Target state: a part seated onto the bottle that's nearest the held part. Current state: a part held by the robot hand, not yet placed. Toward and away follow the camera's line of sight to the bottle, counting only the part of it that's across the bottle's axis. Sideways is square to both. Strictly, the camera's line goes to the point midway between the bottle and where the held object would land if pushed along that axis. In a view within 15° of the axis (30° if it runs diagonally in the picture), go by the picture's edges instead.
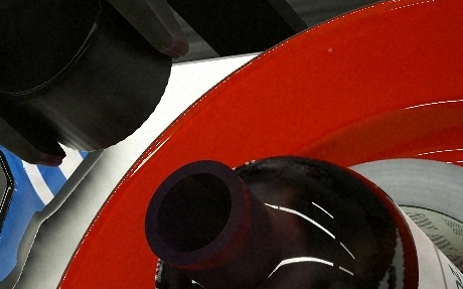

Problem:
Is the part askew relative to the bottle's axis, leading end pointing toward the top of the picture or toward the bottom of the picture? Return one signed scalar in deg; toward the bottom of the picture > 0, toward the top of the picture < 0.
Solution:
-3
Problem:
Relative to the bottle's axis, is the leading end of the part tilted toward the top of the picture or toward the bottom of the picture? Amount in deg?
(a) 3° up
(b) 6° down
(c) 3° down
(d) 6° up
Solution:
a
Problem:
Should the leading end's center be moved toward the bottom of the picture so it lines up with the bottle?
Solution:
Yes
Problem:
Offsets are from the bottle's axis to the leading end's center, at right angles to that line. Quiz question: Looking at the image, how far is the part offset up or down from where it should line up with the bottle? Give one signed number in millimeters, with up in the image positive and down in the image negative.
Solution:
+8.3 mm
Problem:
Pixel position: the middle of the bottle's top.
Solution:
(193, 211)
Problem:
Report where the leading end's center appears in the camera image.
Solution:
(108, 81)
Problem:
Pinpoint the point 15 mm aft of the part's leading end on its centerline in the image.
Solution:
(55, 42)
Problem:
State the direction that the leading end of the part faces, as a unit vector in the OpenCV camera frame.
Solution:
[0.57, 0.42, 0.71]
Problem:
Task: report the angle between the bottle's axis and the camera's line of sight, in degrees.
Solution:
40
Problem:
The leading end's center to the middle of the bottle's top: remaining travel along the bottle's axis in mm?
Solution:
35.7 mm
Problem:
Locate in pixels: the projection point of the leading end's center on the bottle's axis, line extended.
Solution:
(88, 128)
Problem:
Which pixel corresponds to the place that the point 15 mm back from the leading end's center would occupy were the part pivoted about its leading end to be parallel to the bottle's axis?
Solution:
(57, 37)
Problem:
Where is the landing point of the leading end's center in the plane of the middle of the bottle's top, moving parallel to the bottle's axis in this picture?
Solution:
(209, 169)
